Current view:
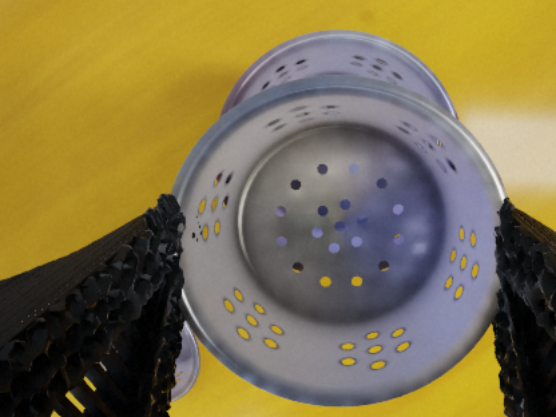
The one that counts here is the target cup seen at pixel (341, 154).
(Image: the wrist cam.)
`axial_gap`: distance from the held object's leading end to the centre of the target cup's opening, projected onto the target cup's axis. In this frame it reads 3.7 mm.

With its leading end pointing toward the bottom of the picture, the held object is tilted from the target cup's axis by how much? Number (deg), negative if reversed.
2

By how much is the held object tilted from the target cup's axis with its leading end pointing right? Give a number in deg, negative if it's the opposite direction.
4

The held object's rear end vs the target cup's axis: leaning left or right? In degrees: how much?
4° left

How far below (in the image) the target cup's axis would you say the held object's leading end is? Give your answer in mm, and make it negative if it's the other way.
20
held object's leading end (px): [339, 226]
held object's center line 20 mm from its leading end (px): [338, 240]
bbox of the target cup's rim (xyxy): [225, 38, 453, 266]
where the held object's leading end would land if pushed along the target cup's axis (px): [339, 223]
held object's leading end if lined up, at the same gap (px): [342, 154]
